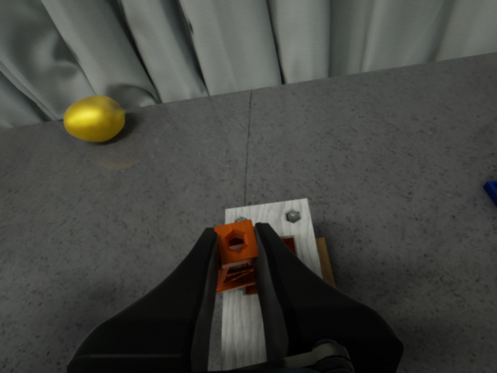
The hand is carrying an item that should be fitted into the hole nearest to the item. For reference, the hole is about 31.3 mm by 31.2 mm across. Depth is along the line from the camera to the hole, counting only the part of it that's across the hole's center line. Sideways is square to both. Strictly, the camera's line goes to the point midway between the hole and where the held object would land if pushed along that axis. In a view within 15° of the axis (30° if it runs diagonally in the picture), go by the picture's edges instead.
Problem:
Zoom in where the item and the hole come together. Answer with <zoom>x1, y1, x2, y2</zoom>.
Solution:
<zoom>170, 150, 390, 370</zoom>
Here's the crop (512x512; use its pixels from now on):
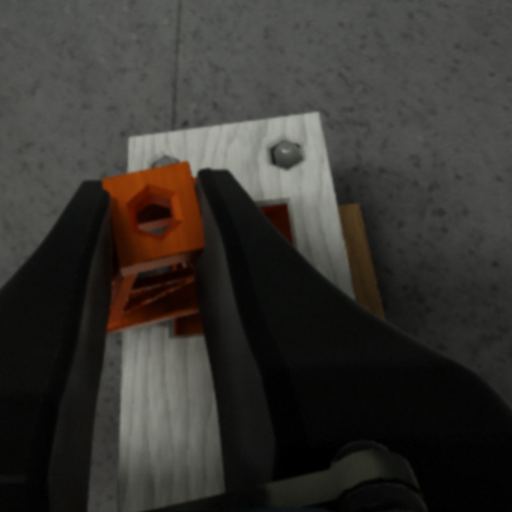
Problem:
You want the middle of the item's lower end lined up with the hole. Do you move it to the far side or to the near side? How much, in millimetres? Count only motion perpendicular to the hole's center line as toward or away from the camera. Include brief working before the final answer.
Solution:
Leading end at [153, 256], hole at [232, 264]
Gap along the axis ≈ 8.4 mm
Pushed straight in, it lands at [161, 269]
Its miss has a component of 30.0 px to the far side
Scale that way ≈ 3.79 px/mm
Offset = 30.0 / 3.79 = 7.9 mm
Answer: Near side, 7.9 mm
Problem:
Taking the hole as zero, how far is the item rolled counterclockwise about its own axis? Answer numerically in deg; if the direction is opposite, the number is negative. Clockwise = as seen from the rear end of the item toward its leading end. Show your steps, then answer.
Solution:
Across its leading end, its midline runs from [92, 271] to [212, 242]
Matched to the hole, that would run from [91, 258] to [214, 254]
So it's rolled about 11° counterclockwise
Answer: 11
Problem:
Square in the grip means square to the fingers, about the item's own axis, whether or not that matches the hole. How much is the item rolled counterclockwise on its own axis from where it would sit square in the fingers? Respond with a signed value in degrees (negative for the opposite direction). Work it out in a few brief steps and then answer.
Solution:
Across its leading end, its midline runs from [92, 271] to [212, 242]
Square in the fingers, that would run from [91, 258] to [214, 255]
So it's rolled about 11° counterclockwise
Answer: 11
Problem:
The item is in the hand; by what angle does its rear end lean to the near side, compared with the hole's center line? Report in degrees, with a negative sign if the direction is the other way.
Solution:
16
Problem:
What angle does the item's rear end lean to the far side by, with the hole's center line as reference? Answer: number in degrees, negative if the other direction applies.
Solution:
-16
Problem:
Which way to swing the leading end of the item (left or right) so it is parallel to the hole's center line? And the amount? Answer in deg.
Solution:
Right, 8 degrees
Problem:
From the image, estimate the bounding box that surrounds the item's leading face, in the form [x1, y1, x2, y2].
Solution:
[82, 185, 228, 336]
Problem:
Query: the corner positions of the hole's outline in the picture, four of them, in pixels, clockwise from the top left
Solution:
[169, 212], [288, 199], [306, 325], [170, 336]
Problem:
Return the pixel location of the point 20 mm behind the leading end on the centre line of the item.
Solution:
[154, 237]
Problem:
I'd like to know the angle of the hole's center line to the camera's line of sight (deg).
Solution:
22 degrees
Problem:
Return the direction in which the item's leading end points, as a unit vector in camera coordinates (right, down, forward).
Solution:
[-0.05, 0.45, 0.89]
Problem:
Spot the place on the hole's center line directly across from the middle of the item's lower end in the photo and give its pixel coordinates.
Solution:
[227, 251]
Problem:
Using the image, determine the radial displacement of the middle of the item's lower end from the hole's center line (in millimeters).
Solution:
18.3 mm
